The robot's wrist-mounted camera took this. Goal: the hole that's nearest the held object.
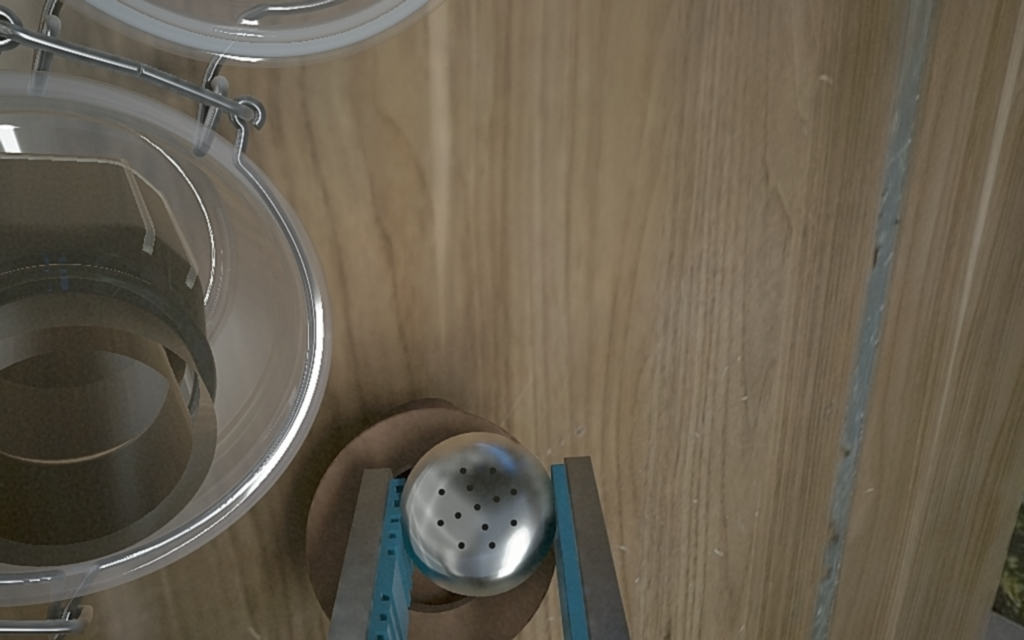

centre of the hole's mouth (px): (433, 534)
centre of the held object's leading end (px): (481, 518)
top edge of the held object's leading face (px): (482, 446)
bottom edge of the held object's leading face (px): (479, 596)
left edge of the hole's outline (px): (358, 534)
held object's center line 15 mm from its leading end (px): (478, 510)
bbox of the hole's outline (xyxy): [358, 459, 506, 612]
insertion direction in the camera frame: [-0.04, 0.25, 0.97]
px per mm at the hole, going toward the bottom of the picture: 4.4
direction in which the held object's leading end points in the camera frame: [0.00, 0.38, 0.93]
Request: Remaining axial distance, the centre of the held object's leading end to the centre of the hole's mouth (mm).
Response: Can't tell exactly when looking along the axis: roughly 0 to 18 mm. A look from the side would help.
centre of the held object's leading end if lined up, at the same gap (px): (430, 535)
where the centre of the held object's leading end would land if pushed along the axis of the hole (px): (481, 517)
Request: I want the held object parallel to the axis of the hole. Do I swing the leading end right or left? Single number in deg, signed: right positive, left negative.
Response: -2.2
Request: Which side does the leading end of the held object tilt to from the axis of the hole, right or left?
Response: right
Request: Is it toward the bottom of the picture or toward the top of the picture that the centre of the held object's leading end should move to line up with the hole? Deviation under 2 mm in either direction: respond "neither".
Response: down
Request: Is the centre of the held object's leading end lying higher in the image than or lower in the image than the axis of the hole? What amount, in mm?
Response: 4 mm higher
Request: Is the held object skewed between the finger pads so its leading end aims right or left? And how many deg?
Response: 1.1° left
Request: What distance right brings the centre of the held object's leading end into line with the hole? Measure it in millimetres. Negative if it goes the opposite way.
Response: -11
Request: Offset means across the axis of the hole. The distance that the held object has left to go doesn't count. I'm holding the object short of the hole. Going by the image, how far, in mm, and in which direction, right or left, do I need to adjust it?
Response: 11 mm, left
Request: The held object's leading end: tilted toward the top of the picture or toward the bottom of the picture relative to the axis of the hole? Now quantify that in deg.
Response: 7.5° down
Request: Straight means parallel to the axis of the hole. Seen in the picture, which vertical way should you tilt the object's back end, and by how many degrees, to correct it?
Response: Down, 7.5°
